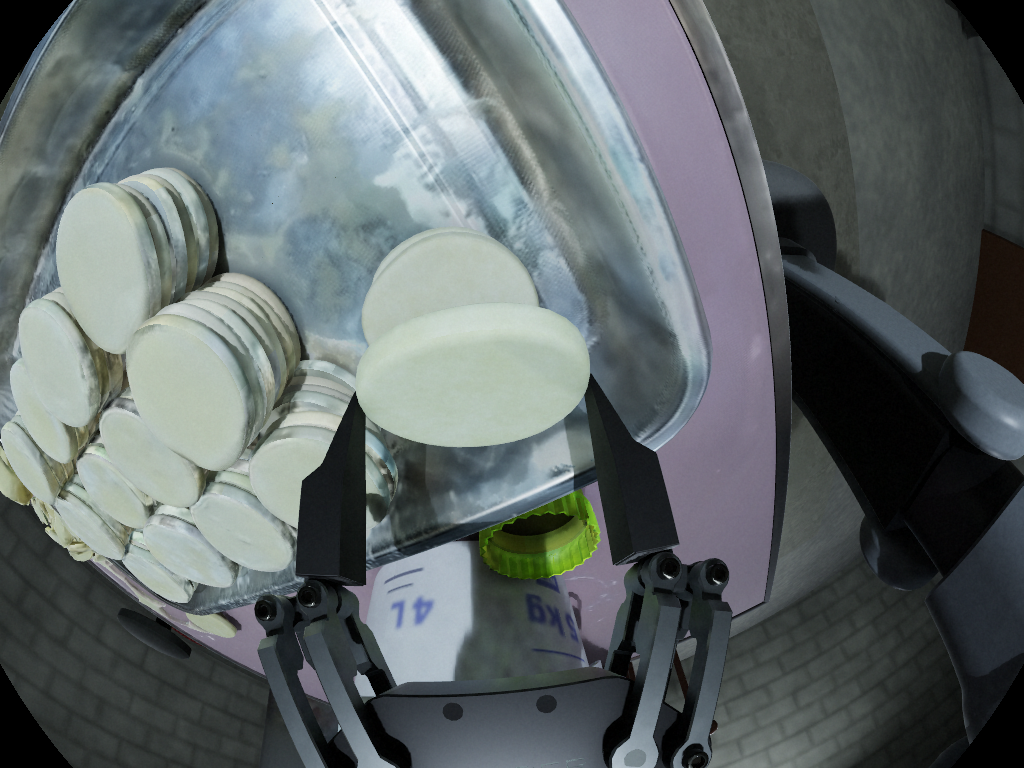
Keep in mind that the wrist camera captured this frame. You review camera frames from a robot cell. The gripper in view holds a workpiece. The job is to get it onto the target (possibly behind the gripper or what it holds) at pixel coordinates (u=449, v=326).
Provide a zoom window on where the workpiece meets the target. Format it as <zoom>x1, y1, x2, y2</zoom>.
<zoom>210, 110, 610, 510</zoom>
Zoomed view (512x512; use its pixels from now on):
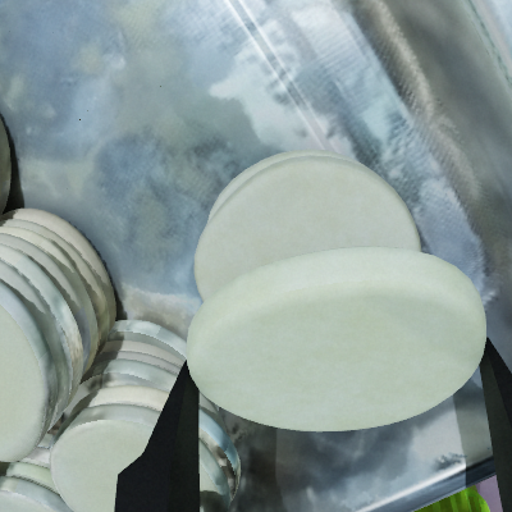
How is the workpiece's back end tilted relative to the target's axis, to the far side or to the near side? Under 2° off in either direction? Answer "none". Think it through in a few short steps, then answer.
Leading end at [338, 343]
10 mm back along its center line: [340, 378]
If it were straight, that would be at [338, 365]
The difference has a component of 16.2 px to the far side
At about 3.5 px/mm, that's 16.2 / 3.5 = 4.6 mm
Its back end leans asin(4.6 / 10) = 27° that way, so its leading end points to the near side
Answer: far side
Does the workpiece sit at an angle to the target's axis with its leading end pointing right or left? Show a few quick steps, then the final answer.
Leading end at [338, 343]
10 mm back along its center line: [340, 378]
If it were straight, that would be at [338, 365]
The difference has a component of 3.1 px right
At about 4.21 px/mm, that's 3.1 / 4.21 = 0.7 mm
Its back end leans asin(0.7 / 10) = 4° that way, so its leading end points left
Answer: left
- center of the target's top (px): [306, 277]
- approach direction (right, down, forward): [-0.09, -0.53, 0.85]
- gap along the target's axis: 41.1 mm
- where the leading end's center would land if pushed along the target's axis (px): [337, 277]
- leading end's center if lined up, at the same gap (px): [298, 343]
